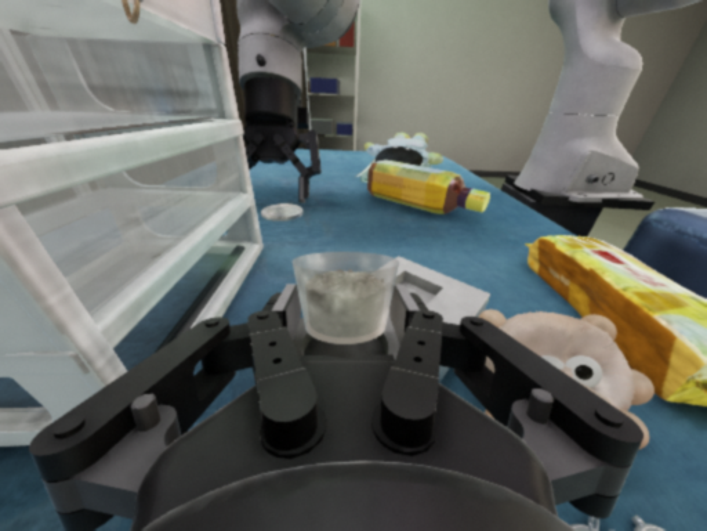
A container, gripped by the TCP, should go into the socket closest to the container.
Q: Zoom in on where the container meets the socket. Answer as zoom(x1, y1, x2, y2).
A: zoom(200, 220, 430, 450)
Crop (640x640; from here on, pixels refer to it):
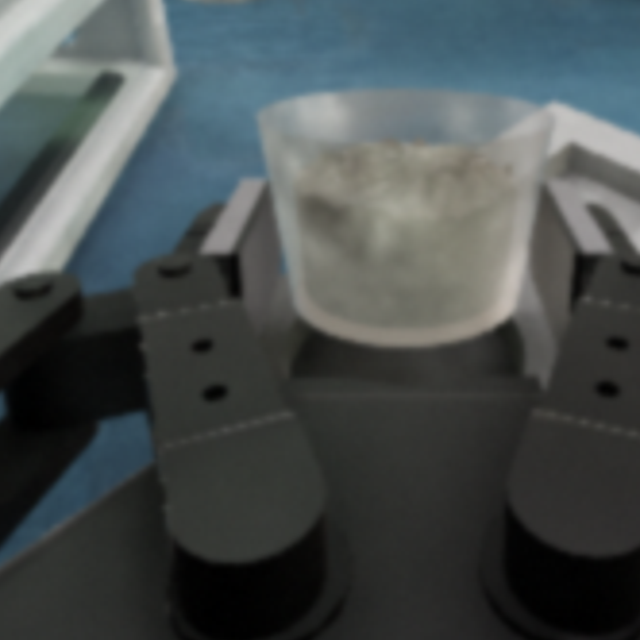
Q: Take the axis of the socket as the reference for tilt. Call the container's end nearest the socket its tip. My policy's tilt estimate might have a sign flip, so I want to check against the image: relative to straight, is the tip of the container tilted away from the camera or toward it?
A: The tip is tilted toward the camera.
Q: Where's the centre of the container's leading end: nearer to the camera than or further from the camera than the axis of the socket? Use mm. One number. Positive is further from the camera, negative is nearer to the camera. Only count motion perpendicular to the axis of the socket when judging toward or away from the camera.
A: +6.2
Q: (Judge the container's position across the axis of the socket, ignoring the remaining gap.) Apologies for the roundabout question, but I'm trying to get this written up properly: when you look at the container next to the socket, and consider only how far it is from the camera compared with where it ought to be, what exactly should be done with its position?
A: Move it closer to the camera
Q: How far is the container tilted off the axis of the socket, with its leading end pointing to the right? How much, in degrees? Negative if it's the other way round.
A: +1.1
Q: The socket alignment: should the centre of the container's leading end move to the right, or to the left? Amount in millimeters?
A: 0.2 mm right
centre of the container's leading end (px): [405, 296]
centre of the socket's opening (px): [405, 346]
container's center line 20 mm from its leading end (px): [406, 207]
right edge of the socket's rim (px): [524, 348]
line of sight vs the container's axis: 65.2°
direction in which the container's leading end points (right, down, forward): [-0.01, 0.98, 0.21]
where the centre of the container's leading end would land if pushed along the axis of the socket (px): [405, 324]
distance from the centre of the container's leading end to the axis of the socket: 6.2 mm
